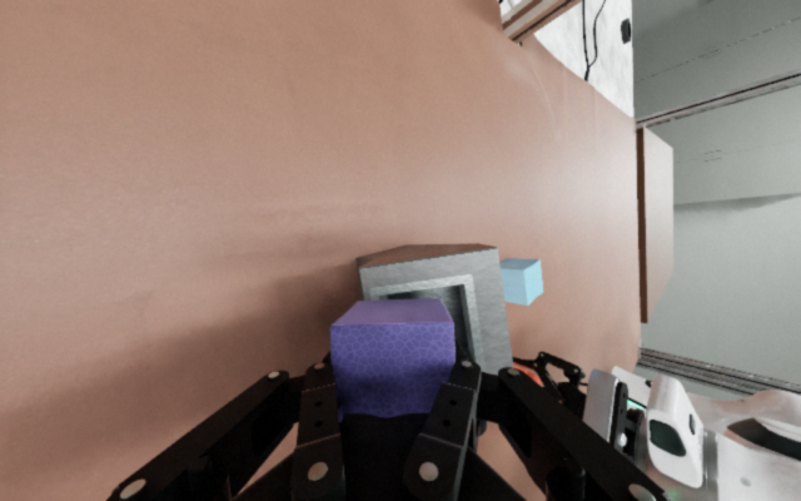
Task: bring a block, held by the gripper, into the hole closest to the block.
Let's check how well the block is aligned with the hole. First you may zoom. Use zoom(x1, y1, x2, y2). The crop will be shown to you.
zoom(280, 190, 530, 440)
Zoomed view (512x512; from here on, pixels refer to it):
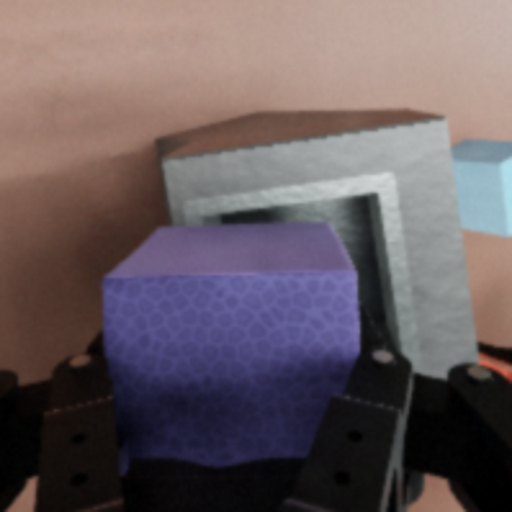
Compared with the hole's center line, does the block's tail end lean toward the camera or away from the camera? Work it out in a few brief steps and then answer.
Leading end at (246, 311)
50 mm back along its center line: (236, 383)
If it were straight, that would be at (226, 400)
The difference has a component of 17.7 px toward the camera
At about 3.82 px/mm, that's 17.7 / 3.82 = 4.6 mm
Its tail end leans asin(4.6 / 50) = 5° that way, so its leading end points away from the camera
Final answer: Toward
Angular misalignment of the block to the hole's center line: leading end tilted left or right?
Left
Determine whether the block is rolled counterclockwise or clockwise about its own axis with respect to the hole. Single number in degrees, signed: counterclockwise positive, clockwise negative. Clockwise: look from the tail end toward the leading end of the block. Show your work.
Across its leading end, its midline runs from (160, 313) to (333, 308)
Matched to the hole, that would run from (161, 322) to (332, 299)
So it's rolled about 6° clockwise
Final answer: -6
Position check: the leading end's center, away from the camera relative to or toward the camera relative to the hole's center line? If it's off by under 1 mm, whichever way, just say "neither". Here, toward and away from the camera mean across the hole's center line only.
Away
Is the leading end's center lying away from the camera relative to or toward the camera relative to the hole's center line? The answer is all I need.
Away
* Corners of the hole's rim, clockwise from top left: (201, 215), (378, 192), (404, 368), (229, 385)
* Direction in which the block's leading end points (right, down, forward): [0.05, 0.02, 1.00]
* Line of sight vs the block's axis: 20°
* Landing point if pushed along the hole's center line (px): (247, 305)
